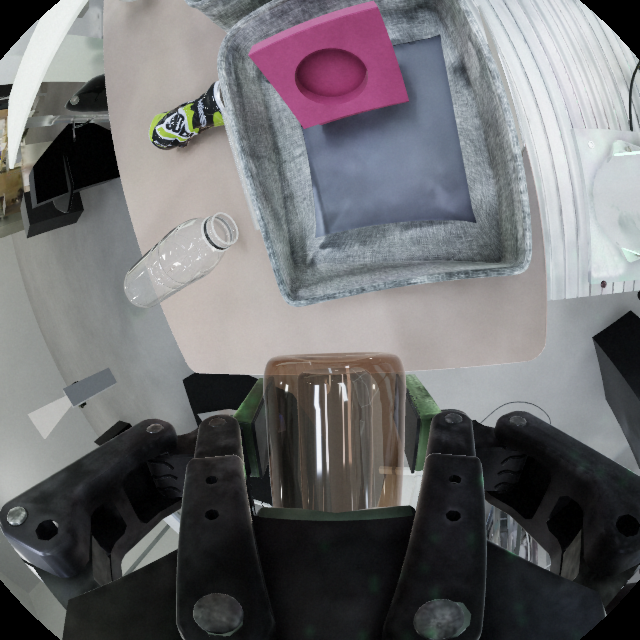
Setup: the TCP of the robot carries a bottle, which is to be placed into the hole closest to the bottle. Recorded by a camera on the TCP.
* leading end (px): (333, 353)
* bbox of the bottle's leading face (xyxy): [269, 351, 398, 356]
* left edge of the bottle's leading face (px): (270, 355)
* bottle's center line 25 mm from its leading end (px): (335, 419)
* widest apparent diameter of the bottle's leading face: 129 px
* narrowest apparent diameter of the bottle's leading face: 4 px
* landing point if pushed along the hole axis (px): (326, 66)
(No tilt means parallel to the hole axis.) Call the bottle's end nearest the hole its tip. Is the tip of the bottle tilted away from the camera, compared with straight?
No
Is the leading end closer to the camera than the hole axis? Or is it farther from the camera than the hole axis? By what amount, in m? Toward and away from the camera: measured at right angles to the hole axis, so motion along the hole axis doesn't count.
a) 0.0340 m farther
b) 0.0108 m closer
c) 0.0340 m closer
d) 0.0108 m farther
b
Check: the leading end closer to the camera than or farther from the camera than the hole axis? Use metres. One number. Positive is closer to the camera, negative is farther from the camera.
0.0108
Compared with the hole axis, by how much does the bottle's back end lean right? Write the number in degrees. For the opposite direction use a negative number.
1
